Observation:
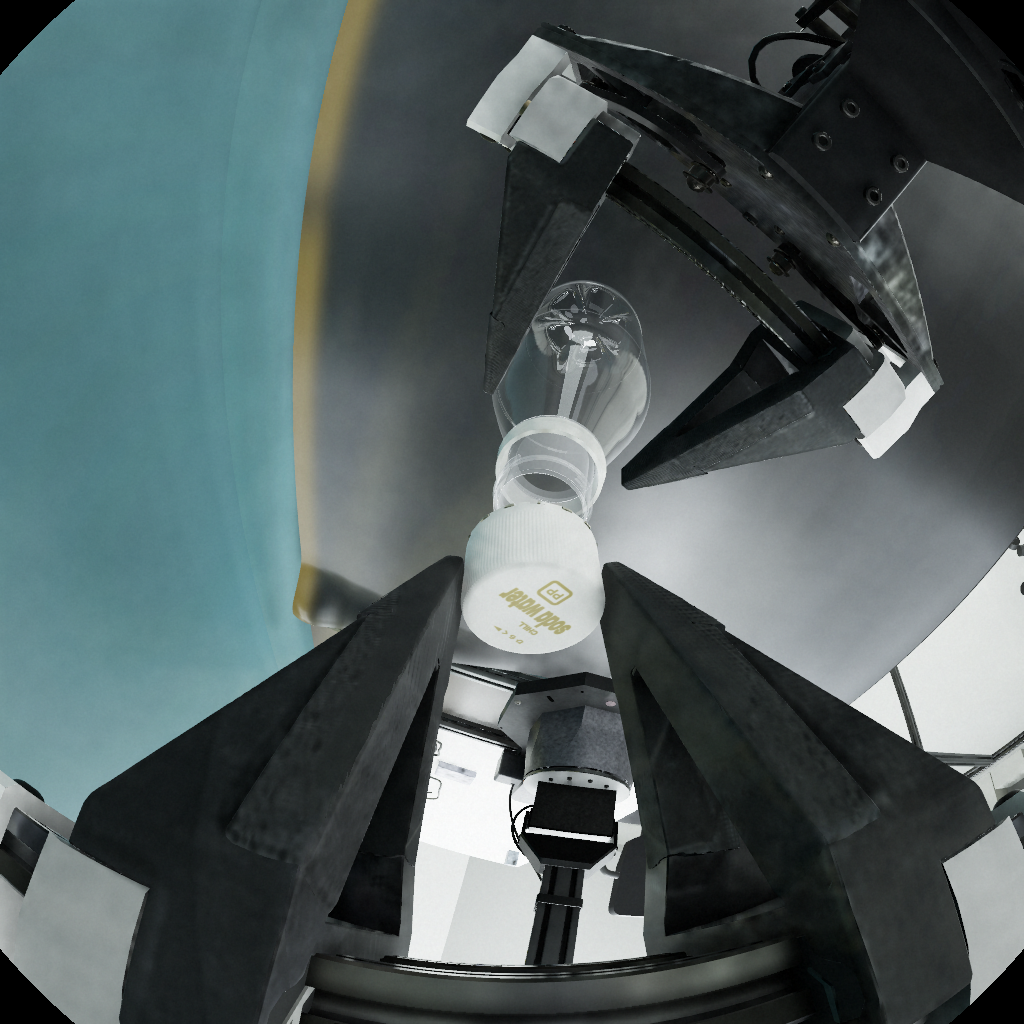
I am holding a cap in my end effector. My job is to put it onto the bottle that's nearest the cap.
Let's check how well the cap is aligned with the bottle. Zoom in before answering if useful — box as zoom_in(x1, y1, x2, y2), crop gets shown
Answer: zoom_in(410, 430, 630, 650)
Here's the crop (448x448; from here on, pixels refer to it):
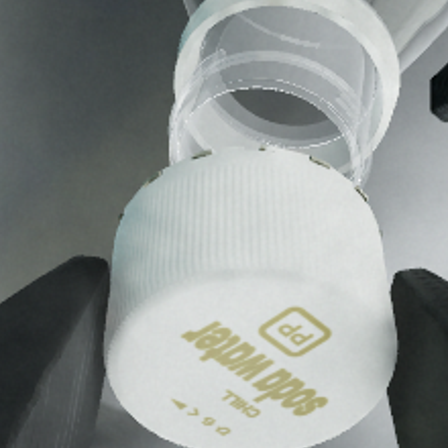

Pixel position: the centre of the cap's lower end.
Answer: (247, 253)

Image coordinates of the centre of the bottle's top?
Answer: (264, 163)

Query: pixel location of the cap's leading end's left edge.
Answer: (113, 234)

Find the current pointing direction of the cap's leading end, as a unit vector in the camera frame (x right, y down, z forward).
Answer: [0.01, -0.60, 0.80]

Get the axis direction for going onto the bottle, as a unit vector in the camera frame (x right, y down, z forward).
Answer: [0.20, -0.58, 0.79]

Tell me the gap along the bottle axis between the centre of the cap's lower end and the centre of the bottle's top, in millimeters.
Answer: 14.1

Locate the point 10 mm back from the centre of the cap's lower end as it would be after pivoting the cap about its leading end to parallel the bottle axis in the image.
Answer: (231, 314)

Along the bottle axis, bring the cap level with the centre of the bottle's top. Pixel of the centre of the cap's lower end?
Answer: (266, 179)

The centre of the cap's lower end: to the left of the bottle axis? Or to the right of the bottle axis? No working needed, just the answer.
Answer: right

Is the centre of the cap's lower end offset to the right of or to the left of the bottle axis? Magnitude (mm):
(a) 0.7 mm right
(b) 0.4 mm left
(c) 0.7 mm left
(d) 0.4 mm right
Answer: a

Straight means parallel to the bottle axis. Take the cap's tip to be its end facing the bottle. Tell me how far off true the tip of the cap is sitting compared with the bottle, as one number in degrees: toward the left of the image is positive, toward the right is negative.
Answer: 11°

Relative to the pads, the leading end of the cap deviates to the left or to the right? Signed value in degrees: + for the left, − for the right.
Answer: 0

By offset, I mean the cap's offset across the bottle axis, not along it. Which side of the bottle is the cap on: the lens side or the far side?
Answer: the far side

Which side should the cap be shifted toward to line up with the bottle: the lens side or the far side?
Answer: the lens side
